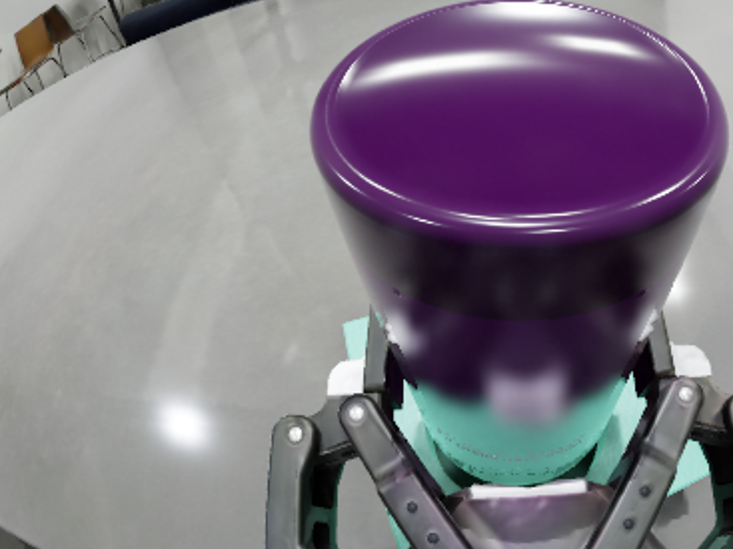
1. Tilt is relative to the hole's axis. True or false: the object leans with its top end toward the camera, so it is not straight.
True
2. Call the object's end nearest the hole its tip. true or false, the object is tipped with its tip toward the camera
false
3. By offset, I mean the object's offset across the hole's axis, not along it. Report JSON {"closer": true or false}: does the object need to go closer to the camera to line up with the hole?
{"closer": true}
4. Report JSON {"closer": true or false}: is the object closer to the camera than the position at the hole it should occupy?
{"closer": false}
